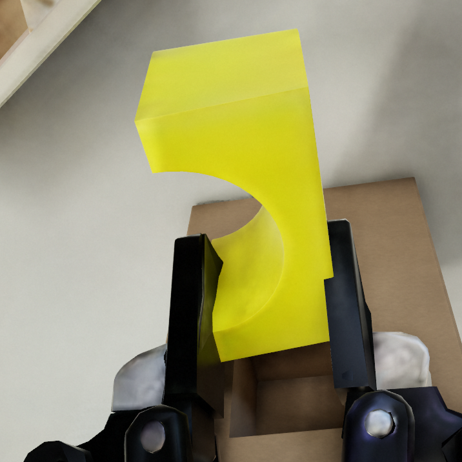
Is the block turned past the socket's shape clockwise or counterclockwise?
counterclockwise

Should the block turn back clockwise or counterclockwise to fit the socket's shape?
clockwise

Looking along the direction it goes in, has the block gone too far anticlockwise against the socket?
Yes

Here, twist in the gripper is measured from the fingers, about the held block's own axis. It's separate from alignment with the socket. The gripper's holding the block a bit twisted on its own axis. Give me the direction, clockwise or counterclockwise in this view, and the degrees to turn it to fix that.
Clockwise, 6°

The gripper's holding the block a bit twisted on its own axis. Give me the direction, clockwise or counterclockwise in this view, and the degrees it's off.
Counterclockwise, 6°

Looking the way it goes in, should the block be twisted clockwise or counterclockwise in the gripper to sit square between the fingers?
It should be twisted clockwise in the gripper.

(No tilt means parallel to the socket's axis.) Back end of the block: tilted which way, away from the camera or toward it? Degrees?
Away from the camera, 5°

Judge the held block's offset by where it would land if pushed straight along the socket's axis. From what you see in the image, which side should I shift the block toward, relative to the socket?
The left

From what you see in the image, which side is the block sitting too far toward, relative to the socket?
The right

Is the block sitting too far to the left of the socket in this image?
No

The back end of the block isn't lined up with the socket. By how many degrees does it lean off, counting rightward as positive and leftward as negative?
+2°

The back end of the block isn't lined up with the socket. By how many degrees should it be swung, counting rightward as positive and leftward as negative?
-2°

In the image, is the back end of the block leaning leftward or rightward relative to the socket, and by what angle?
Rightward, 2°

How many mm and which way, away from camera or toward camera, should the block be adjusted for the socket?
9.0 mm toward the camera.

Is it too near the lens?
No
